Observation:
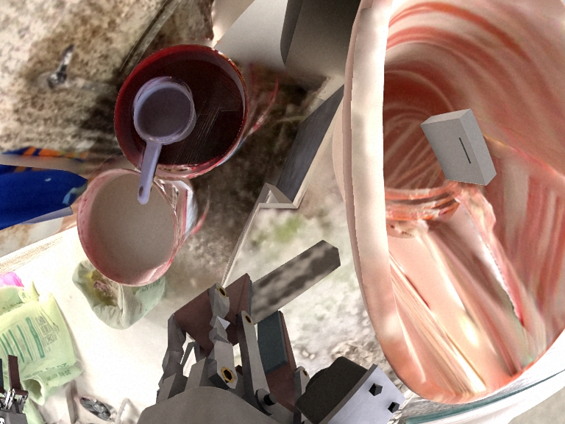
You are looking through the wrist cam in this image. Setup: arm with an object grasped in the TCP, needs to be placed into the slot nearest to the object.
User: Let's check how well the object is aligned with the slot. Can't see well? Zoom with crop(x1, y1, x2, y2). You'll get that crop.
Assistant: crop(240, 30, 560, 350)
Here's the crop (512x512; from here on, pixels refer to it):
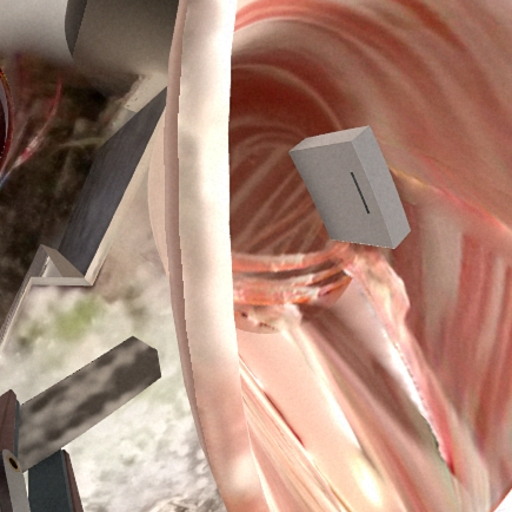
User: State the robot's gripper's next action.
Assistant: Tilt the object's rear end 4 degrees toward the viewer, pivoting on its leading end. Shift the object 6 mm toward the bottom of the picture and 2 mm away from the viewer. Then guide it straight in.
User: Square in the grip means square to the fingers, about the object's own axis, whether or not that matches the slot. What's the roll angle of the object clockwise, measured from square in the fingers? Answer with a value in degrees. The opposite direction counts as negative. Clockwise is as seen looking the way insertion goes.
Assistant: 0
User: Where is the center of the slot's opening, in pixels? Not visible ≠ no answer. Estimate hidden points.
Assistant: (360, 193)
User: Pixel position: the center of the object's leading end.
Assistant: (157, 350)
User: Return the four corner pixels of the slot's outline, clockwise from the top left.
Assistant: (350, 172), (352, 172), (370, 214), (367, 213)
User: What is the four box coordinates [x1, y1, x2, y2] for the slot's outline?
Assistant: [350, 172, 370, 214]
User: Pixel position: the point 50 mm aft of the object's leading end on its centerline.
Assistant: (64, 412)
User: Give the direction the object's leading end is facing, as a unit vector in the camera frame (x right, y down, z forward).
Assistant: [0.81, -0.58, -0.09]
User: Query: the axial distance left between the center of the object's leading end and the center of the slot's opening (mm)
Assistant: 137 mm
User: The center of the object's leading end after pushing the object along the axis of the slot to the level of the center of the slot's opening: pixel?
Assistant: (355, 183)
